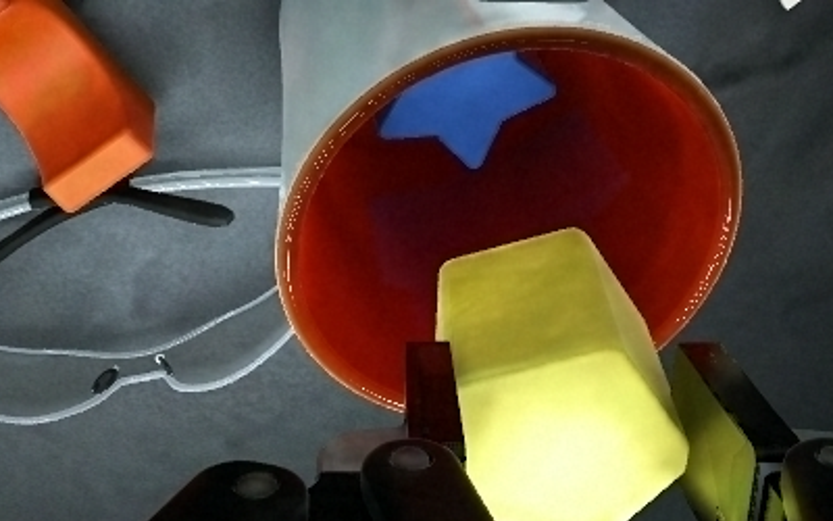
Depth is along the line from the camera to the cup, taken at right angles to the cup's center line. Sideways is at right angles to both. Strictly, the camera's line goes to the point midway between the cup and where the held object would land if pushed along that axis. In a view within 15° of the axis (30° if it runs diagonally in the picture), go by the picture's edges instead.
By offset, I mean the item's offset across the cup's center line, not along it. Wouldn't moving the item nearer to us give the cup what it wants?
Yes

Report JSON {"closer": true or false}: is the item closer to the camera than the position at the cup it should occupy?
{"closer": false}

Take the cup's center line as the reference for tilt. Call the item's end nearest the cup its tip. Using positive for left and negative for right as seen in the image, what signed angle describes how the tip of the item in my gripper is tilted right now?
-5°

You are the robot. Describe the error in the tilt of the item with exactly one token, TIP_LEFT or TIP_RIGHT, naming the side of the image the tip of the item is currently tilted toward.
TIP_RIGHT

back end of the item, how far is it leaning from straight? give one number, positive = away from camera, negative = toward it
-11°

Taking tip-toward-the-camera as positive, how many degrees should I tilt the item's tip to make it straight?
11 degrees
